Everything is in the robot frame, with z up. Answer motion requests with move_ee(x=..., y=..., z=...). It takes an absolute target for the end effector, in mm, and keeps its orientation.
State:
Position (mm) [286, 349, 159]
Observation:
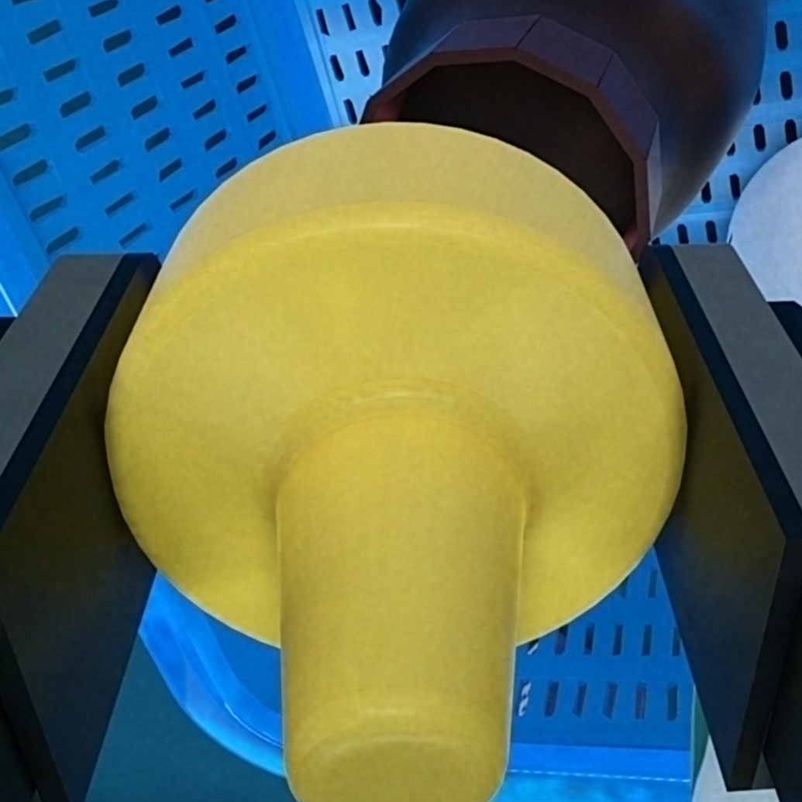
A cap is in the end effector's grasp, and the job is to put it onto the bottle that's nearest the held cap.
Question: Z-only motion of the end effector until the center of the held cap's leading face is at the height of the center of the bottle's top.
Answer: move_ee(x=286, y=349, z=127)
